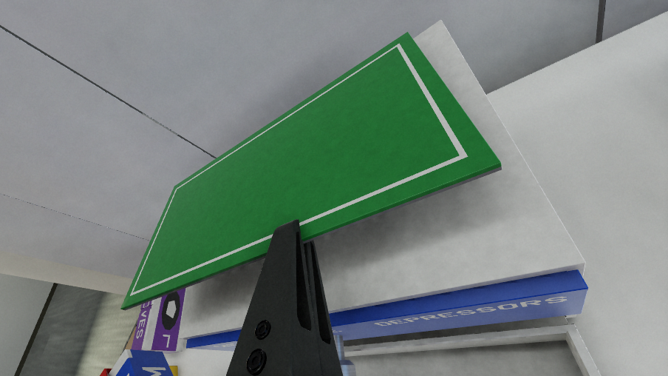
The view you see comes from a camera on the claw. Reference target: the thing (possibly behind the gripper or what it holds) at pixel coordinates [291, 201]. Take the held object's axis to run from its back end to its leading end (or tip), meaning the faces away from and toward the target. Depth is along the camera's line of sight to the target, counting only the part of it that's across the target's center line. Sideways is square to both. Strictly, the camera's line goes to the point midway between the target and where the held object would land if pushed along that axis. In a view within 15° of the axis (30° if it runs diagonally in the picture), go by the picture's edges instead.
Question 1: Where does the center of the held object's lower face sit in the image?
[257, 183]
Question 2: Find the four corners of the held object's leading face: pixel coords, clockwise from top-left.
[177, 188], [409, 37], [503, 170], [125, 310]
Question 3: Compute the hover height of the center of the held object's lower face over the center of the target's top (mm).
33.6
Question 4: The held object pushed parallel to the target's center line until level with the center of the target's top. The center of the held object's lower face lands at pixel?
[289, 203]
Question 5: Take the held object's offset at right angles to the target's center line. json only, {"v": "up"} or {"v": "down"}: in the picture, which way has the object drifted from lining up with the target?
{"v": "down"}
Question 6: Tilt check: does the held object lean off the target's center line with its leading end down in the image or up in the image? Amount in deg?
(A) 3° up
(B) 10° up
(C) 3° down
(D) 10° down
D
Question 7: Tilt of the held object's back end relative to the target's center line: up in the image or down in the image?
up
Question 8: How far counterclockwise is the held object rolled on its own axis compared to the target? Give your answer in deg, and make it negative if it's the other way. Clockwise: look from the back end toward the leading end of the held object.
3
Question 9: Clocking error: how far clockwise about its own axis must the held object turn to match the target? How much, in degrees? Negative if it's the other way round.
3
